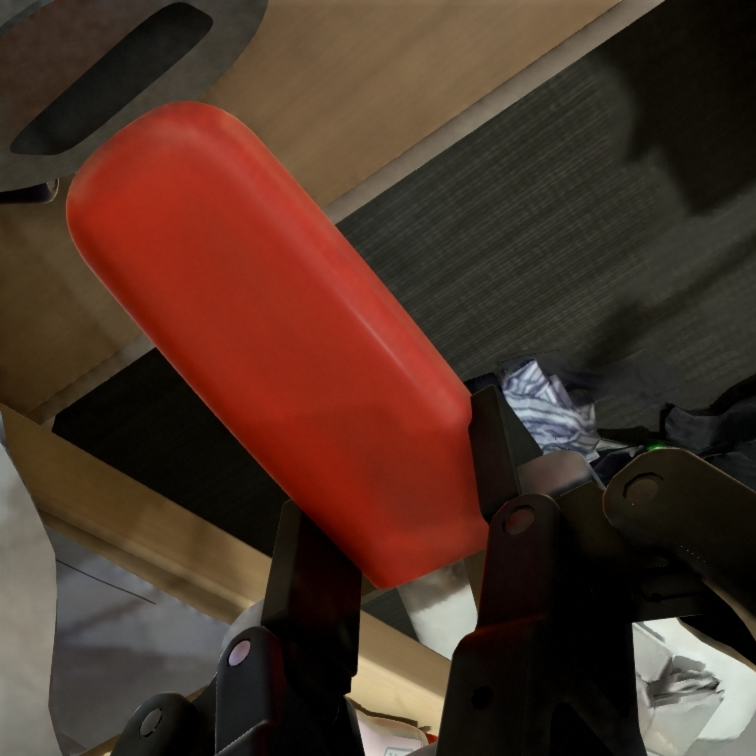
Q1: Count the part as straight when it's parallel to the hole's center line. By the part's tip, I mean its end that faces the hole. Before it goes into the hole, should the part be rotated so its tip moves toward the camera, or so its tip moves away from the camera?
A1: It should be rotated so its tip moves away from the camera.

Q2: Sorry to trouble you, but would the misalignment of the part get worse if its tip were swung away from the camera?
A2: No

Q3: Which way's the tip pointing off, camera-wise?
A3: Toward the camera.

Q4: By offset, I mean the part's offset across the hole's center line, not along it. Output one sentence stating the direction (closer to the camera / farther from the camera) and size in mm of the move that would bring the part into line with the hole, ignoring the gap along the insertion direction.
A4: Move it 3 mm farther from the camera.

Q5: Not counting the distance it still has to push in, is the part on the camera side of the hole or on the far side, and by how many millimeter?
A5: On the camera side, 3 mm.

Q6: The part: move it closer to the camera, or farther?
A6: Farther

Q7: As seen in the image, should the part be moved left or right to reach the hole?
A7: Right

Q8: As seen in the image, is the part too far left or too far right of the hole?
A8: Too far left

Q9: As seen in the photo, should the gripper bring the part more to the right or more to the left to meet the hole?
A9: It should bring it more to the right.

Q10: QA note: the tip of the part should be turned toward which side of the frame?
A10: Right
